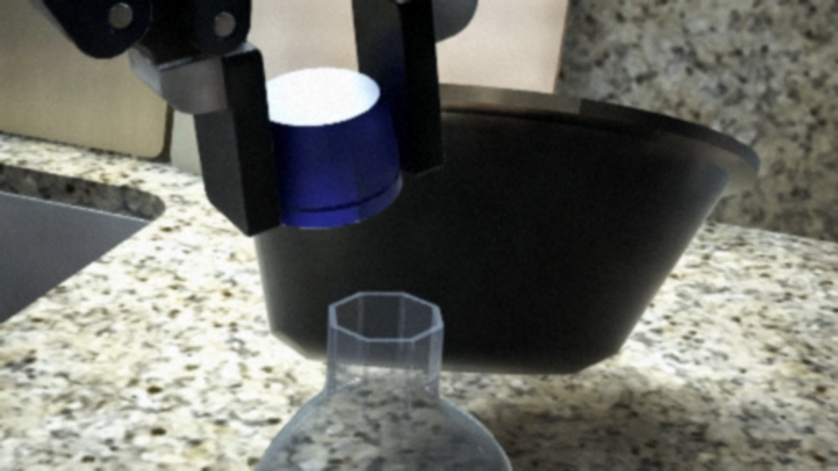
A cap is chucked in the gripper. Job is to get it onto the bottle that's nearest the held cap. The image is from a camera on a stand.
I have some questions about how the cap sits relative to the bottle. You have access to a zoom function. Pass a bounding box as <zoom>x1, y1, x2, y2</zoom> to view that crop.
<zoom>200, 10, 590, 400</zoom>
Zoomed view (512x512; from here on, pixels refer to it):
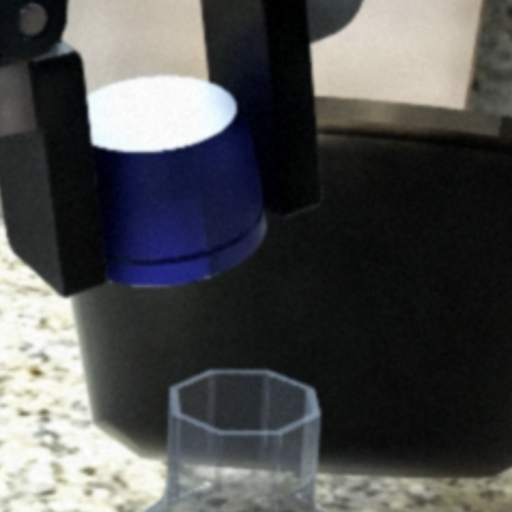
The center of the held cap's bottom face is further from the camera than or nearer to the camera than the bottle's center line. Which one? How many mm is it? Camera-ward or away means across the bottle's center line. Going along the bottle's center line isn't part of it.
7 mm nearer
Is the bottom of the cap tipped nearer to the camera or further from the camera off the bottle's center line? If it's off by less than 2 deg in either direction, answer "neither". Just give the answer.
Further
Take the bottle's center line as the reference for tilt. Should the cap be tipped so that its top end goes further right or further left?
right
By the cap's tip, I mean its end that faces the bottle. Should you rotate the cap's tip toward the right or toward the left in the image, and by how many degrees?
Toward the left, 6°
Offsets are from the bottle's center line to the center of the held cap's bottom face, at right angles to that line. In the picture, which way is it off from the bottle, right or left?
left
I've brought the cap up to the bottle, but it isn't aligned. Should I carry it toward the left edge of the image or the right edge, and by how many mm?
The right edge, 14 mm
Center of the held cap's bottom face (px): [164, 237]
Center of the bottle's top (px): [244, 400]
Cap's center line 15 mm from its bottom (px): [156, 151]
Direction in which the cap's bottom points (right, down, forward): [0.04, 0.85, 0.53]
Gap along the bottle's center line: 31 mm
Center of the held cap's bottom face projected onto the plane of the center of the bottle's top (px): [160, 417]
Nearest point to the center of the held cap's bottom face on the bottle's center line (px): [252, 224]
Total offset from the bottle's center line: 15 mm
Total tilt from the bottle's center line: 11 deg
